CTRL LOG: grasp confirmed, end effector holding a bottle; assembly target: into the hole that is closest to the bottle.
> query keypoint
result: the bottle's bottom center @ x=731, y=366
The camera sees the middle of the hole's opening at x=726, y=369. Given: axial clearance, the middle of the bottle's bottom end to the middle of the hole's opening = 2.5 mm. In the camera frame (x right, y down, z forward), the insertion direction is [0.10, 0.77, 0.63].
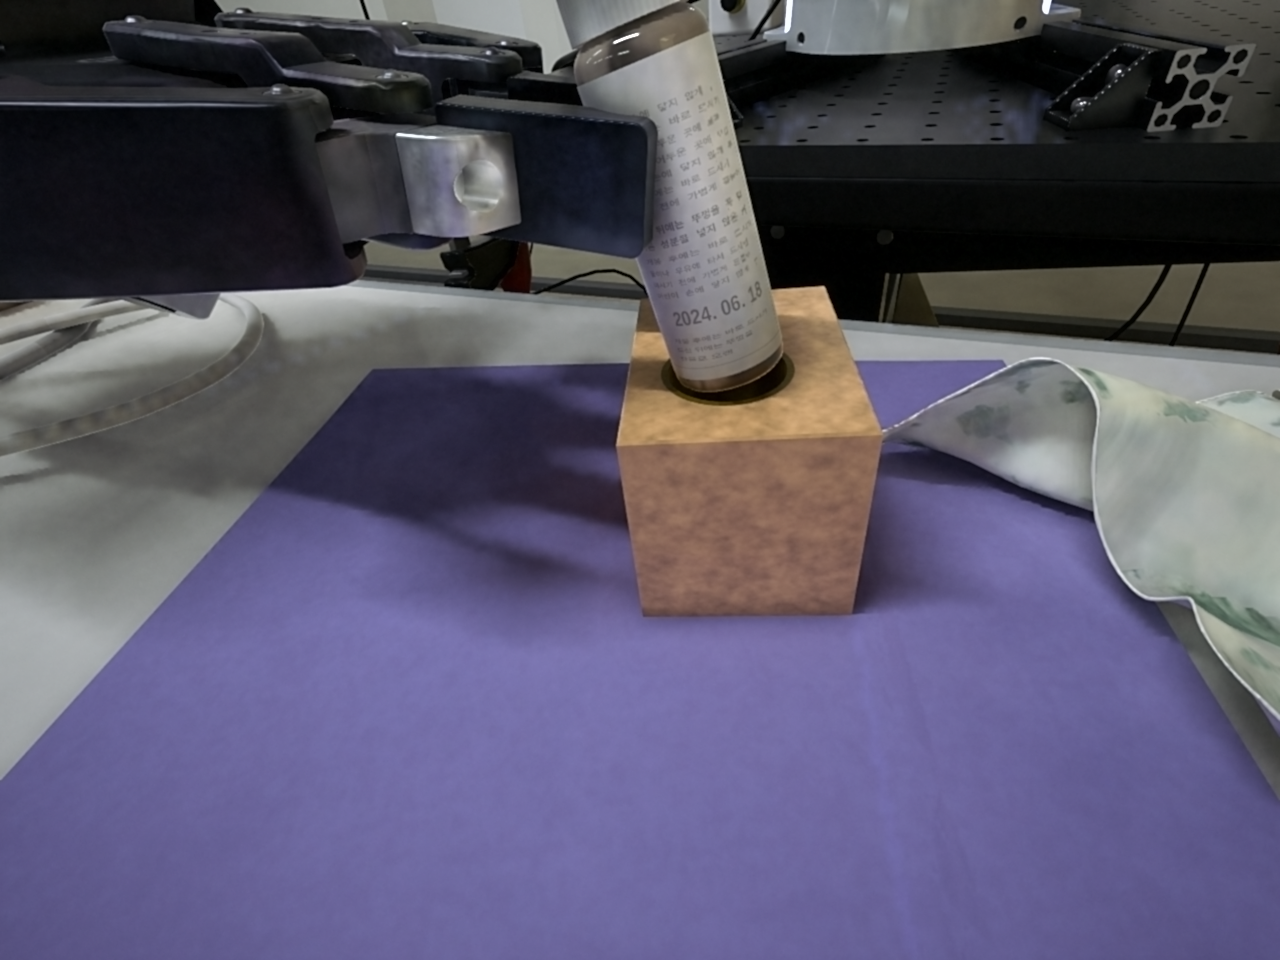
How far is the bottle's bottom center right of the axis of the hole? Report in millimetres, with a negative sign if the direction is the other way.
1
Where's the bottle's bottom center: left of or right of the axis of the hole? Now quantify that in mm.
1 mm right
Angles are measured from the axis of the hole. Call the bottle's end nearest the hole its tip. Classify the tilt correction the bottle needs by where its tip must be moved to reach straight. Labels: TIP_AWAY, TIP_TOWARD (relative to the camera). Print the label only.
TIP_AWAY
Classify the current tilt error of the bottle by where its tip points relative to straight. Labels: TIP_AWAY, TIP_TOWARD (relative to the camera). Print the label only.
TIP_TOWARD
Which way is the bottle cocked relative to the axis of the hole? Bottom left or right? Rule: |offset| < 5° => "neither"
right
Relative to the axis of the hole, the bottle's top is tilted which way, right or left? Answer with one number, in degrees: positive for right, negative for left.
-13.9
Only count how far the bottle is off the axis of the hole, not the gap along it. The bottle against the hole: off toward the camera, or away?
toward the camera
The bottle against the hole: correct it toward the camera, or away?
away
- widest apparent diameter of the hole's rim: 120 px
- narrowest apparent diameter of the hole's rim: 60 px
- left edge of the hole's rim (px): x=667, y=372
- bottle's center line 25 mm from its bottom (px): x=699, y=255
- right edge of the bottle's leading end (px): x=784, y=352
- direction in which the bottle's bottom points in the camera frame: [0.33, 0.78, 0.53]
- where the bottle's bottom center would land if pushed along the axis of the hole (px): x=731, y=376
